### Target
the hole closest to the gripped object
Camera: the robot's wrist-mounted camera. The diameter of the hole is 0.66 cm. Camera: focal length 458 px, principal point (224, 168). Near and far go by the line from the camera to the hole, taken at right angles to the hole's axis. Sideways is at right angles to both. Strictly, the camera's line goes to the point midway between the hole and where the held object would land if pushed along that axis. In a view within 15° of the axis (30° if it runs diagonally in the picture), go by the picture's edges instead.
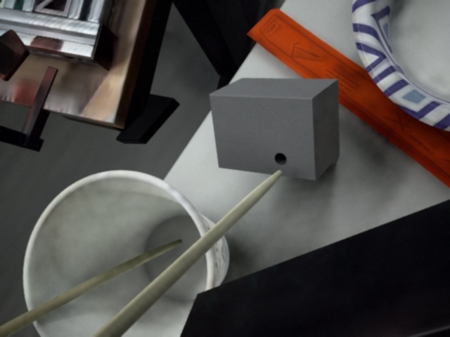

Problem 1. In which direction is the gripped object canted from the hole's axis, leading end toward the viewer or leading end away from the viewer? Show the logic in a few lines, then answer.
If it were straight, the gripped object would be seen about 35° from end-on
It's seen about 28° from end-on
Its rear end leans 35 - 28 = 7° toward the viewer, so its leading end points away from the viewer
Final answer: Away
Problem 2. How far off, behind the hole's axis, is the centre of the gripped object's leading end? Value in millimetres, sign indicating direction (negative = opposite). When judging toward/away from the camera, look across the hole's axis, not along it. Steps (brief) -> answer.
Leading end at (280, 172), hole at (280, 158)
Gap along the axis ≈ 8.6 mm
Pushed straight in, it lands at (287, 165)
Its miss has a component of 0.1 px toward the viewer
Scale that way ≈ 1.65 px/mm
Offset = 0.1 / 1.65 = 0.1 mm
Final answer: -0.1
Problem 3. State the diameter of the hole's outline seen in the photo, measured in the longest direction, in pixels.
13
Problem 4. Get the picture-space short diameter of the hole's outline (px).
11
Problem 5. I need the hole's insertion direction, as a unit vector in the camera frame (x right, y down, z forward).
[0.51, -0.39, 0.77]
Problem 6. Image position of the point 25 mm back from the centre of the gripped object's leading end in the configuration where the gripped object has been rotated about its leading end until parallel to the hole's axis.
(256, 194)
